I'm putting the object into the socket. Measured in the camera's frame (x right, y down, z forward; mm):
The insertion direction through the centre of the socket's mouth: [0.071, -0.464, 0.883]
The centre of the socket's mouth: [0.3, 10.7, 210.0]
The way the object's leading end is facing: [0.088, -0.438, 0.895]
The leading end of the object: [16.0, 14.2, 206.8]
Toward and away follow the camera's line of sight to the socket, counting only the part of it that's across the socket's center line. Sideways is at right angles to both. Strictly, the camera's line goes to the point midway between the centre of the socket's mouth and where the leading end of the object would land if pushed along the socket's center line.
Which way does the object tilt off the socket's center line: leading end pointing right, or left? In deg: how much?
right, 1.0 degrees

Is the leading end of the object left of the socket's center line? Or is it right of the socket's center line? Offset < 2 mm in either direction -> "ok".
right

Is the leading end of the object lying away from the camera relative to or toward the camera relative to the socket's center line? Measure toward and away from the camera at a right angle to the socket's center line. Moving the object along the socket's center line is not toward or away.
away

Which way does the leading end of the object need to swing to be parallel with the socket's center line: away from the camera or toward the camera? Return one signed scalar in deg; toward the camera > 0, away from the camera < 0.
1.6
